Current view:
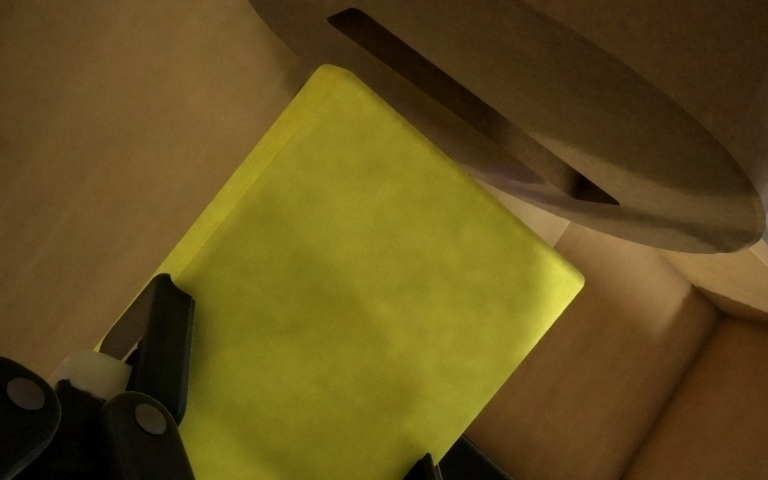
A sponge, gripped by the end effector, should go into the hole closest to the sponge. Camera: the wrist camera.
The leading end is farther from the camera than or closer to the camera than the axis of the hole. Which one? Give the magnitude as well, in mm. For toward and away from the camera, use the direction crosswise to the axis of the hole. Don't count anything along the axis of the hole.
0.2 mm farther
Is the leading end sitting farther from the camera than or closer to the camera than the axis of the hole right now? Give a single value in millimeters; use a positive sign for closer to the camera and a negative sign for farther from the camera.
-0.2
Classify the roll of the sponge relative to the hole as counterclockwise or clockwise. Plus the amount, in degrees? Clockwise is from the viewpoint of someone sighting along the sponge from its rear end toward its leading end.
1° clockwise
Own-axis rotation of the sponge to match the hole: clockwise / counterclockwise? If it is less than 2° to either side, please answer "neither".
neither
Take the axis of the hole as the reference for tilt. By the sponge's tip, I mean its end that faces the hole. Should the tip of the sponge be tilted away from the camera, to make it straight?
Yes
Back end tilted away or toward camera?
away
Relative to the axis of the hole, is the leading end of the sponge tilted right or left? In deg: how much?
10° right
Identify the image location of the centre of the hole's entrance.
[478, 115]
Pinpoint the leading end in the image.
[463, 173]
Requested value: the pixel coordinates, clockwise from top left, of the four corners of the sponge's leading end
[323, 58], [345, 65], [592, 281], [553, 256]
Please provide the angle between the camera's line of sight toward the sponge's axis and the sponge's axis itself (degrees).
85
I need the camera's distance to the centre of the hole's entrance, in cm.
17.3 cm
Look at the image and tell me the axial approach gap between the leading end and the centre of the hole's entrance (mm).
12.2
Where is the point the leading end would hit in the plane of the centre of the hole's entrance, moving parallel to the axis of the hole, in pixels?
[491, 122]
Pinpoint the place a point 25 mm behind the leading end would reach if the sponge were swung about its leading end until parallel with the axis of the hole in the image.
[403, 279]
